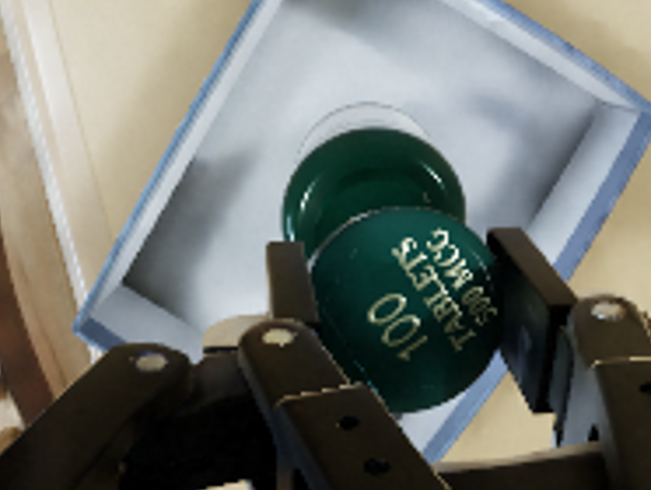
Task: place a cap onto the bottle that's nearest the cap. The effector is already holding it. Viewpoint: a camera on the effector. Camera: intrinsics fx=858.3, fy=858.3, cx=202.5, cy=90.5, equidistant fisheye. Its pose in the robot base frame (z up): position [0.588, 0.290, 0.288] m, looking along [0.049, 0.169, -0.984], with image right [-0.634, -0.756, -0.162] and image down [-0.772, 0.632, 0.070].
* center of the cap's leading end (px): (392, 304)
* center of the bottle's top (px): (378, 244)
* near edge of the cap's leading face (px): (374, 211)
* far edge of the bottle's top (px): (387, 305)
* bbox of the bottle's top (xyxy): [313, 180, 442, 306]
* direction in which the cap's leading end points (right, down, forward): [0.05, 0.16, 0.99]
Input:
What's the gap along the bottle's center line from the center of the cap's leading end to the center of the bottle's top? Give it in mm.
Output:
Unclear when looking along the axis: probably 10 to 32 mm. A look from the side would settle it.
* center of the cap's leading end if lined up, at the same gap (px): (383, 278)
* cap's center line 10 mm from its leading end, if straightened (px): (395, 319)
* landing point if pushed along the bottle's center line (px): (386, 266)
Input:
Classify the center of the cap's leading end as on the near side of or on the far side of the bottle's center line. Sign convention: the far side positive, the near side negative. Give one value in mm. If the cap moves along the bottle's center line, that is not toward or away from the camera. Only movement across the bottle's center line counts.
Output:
5.9
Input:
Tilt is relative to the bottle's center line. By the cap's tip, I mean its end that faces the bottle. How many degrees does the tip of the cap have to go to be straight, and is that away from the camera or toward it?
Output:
12°, toward the camera
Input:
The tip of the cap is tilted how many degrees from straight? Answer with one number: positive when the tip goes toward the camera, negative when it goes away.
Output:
-12°
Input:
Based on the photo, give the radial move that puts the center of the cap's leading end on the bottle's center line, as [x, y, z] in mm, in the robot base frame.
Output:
[5.7, -1.9, 0.0]
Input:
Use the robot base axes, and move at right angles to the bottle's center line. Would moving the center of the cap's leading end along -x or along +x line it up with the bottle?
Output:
+x
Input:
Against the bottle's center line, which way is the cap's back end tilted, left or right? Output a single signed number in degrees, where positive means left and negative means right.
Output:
-9
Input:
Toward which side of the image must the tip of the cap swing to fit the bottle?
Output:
Right
